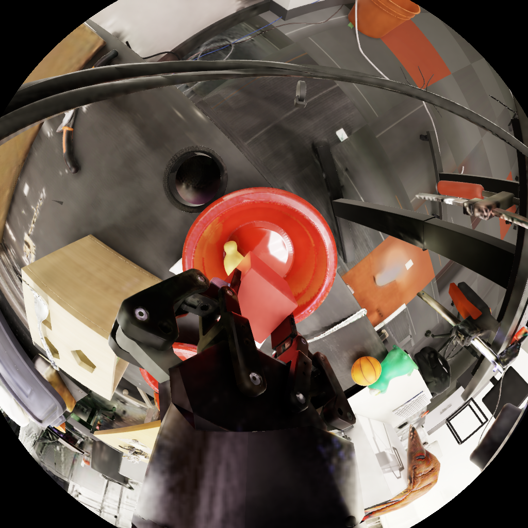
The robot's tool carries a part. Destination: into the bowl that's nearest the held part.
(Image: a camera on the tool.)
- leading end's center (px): (253, 284)
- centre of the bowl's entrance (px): (260, 272)
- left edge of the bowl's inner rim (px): (194, 279)
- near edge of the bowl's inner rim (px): (254, 202)
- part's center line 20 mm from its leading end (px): (254, 293)
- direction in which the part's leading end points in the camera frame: [-0.07, -0.32, 0.95]
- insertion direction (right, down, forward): [-0.07, -0.36, 0.93]
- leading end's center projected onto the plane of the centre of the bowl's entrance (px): (253, 273)
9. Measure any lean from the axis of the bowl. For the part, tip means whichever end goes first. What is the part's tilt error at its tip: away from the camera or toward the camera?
The tip is off by 3° away from the camera.
